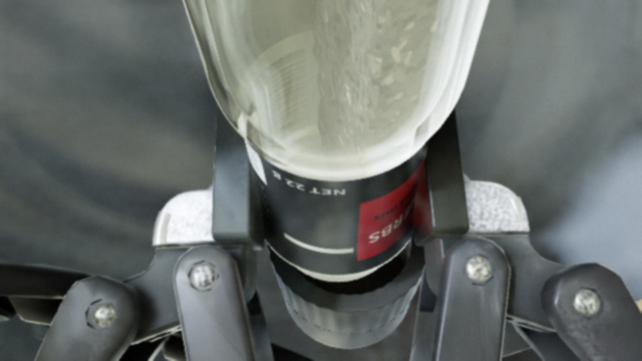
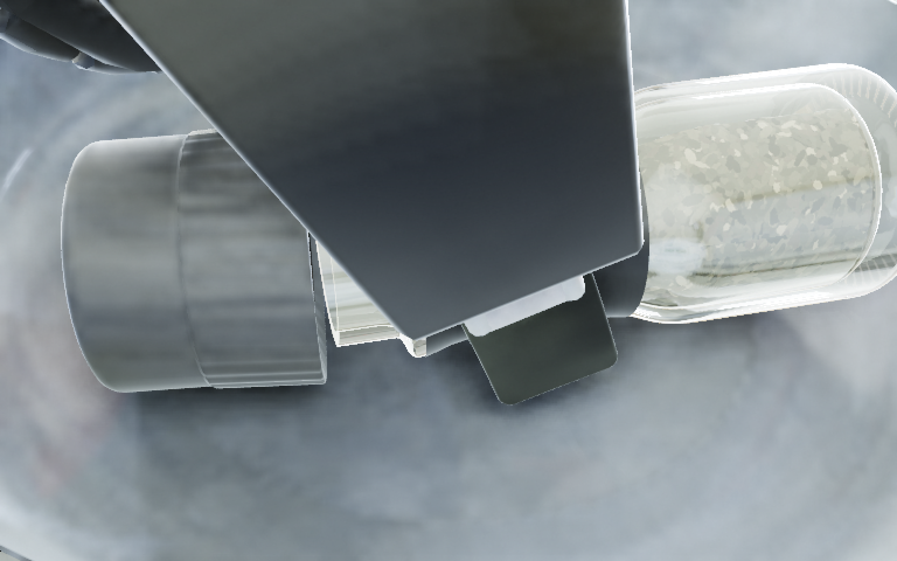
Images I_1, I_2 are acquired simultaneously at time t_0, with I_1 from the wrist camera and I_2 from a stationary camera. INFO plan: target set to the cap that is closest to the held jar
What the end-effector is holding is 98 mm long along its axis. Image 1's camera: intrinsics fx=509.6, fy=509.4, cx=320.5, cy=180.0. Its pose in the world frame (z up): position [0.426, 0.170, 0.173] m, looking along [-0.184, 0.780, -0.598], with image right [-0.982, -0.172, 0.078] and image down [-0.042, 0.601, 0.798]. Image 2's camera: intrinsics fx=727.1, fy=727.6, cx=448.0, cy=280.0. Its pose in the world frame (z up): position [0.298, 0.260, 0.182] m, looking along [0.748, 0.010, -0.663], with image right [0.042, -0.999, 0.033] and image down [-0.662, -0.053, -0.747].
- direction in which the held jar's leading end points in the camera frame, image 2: [-0.99, 0.14, -0.09]

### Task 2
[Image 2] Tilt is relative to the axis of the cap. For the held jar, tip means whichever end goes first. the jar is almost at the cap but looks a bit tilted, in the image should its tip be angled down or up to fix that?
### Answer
its tip should be angled up.
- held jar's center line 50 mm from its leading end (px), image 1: (337, 100)
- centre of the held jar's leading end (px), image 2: (324, 253)
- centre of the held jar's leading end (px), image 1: (337, 223)
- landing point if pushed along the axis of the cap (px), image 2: (316, 253)
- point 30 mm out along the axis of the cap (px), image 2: (488, 239)
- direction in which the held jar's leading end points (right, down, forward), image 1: [0.03, 0.54, 0.84]
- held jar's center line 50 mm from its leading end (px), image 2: (600, 215)

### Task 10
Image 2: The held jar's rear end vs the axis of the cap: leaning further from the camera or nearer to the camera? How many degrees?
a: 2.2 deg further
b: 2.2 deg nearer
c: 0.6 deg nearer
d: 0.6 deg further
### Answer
b
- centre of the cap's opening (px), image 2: (315, 251)
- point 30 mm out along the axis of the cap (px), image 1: (351, 165)
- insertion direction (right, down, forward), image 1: [0.02, 0.60, 0.80]
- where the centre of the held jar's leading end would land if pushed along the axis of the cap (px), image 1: (337, 226)
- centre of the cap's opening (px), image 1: (348, 234)

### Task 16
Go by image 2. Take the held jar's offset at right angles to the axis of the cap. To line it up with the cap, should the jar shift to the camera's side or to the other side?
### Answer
the camera's side

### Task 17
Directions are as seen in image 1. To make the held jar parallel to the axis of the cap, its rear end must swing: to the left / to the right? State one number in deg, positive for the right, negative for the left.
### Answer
0.1

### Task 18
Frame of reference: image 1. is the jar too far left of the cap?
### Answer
yes

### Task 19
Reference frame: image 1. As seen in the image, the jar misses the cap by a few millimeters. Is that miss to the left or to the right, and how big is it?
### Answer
To the left, 3 mm
